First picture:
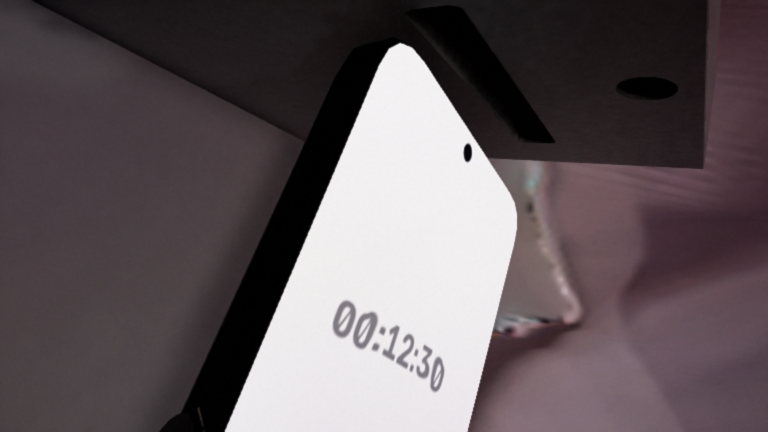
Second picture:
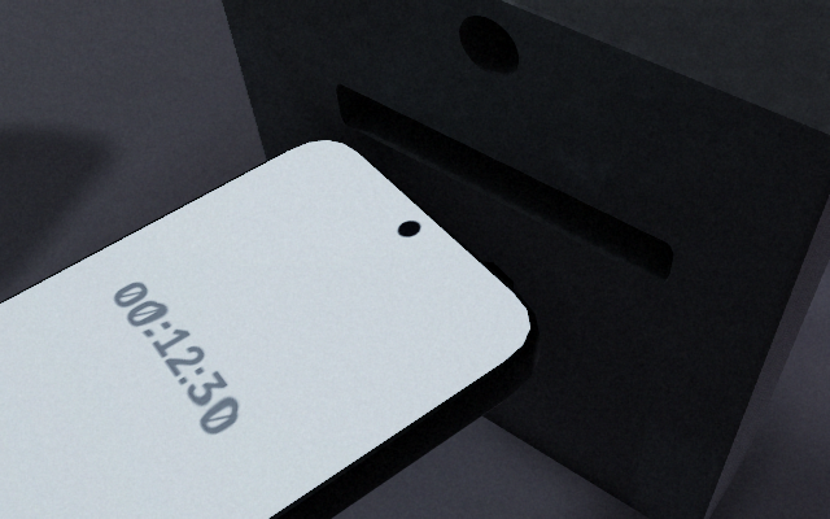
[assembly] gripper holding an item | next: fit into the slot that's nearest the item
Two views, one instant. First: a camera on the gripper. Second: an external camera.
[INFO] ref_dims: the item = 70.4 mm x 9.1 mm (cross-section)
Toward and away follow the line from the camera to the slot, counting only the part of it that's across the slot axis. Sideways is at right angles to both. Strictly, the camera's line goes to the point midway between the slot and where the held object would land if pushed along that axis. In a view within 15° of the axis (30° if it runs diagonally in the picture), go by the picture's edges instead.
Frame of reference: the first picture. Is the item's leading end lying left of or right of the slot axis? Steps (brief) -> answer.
Leading end at [456, 132], slot at [496, 92]
Gap along the axis ≈ 11.4 mm
Pushed straight in, it lands at [465, 85]
Its miss has a component of 32.2 px left
Scale that way ≈ 4.34 px/mm
Offset = 32.2 / 4.34 = 7.4 mm
=> Left
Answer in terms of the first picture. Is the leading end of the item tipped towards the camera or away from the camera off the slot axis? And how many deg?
Away, 17°
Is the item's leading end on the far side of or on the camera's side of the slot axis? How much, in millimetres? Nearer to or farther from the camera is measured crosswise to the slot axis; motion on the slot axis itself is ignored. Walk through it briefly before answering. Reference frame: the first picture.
The first picture: leading end at [456, 132], slot at [496, 92]
The second picture: leading end at [438, 231], slot at [491, 178]
Let g be the gap along the axis, d the offset away from the first picture's camera, and s the offset to the right in the first picture
s ≈ -7.4 mm
In the first picture it looks 10.1 mm out along the axis: 0.93 g + 0.38 d + 0.01 s = 10.1
In the second picture it looks -0.8 mm across the axis (right is positive): 1.0 d - 0.04 s = -0.8
Solving: g = 11.4 mm, d = -1.1 mm
=> Camera's side, 1.1 mm
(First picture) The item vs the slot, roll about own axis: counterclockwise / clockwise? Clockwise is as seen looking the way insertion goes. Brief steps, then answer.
Across its leading end, its midline runs from [439, 133] to [473, 130]
Matched to the slot, that would run from [438, 132] to [474, 132]
So it's rolled about 6° counterclockwise
=> Counterclockwise
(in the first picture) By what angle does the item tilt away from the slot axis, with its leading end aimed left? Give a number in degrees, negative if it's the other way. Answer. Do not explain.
-6
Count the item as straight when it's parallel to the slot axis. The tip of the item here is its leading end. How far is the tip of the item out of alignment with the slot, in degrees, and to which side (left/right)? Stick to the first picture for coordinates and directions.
6 degrees, right
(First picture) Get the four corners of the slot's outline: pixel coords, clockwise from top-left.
[401, 10], [459, 3], [556, 143], [518, 142]
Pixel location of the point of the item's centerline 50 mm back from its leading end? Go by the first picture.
[388, 340]
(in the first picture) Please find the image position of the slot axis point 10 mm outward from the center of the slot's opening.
[489, 133]
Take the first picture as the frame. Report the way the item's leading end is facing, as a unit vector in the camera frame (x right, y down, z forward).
[0.32, -0.87, 0.38]
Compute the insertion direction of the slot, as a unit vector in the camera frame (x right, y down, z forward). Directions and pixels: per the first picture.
[0.20, -0.97, 0.12]
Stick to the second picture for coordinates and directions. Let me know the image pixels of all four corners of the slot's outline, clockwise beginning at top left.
[334, 81], [675, 247], [666, 287], [342, 122]
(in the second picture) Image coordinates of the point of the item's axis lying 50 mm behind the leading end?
[199, 373]
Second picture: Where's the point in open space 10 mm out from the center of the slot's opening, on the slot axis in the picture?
[459, 213]
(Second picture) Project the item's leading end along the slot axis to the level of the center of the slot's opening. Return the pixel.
[474, 191]
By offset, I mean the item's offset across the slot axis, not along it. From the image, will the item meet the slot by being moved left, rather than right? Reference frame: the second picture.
No
